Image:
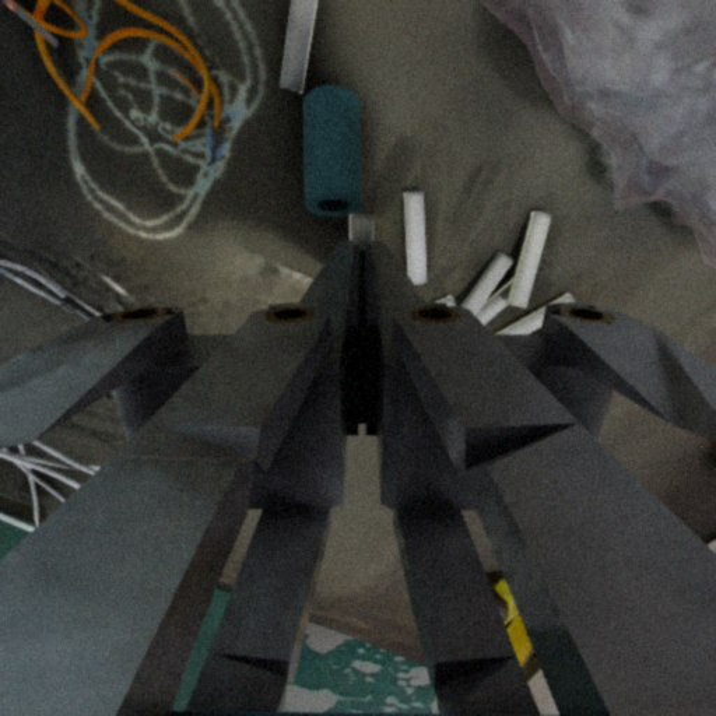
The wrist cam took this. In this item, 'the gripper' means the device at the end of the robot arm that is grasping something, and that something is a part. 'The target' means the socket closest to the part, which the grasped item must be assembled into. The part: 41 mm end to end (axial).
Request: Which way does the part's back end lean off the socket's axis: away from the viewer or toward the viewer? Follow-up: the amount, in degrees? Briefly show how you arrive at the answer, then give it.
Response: If it were straight, the part would be seen about 67° from end-on
It's seen about 87° from end-on
Its back end leans 87 - 67 = 20° away from the viewer, so its leading end points toward the viewer
Answer: Away, 20 degrees
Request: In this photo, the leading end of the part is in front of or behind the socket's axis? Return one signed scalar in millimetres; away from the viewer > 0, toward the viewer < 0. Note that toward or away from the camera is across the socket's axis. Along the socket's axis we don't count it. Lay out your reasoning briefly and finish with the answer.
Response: Leading end at (361, 213), socket at (333, 205)
Gap along the axis ≈ 3.5 mm
Pushed straight in, it lands at (361, 202)
Its miss has a component of 2.8 px toward the viewer
Scale that way ≈ 1.36 px/mm
Offset = 2.8 / 1.36 = 2.1 mm
Answer: -2.1
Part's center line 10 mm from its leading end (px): (361, 246)
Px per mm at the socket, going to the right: 3.1
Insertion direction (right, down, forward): [-0.02, -1.00, 0.06]
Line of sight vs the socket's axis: 66 degrees
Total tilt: 20 degrees
